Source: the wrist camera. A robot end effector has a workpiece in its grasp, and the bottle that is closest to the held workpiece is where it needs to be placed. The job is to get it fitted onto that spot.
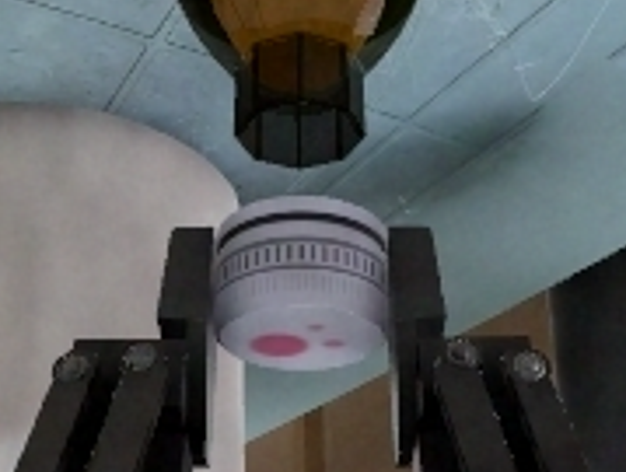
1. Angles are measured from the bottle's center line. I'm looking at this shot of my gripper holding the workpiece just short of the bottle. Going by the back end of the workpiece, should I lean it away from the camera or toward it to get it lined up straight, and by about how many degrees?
Away from the camera, 2°

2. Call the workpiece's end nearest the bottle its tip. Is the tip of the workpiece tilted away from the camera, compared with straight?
Yes

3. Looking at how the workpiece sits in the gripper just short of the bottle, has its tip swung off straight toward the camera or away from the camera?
Its tip has swung 2° away from the camera.
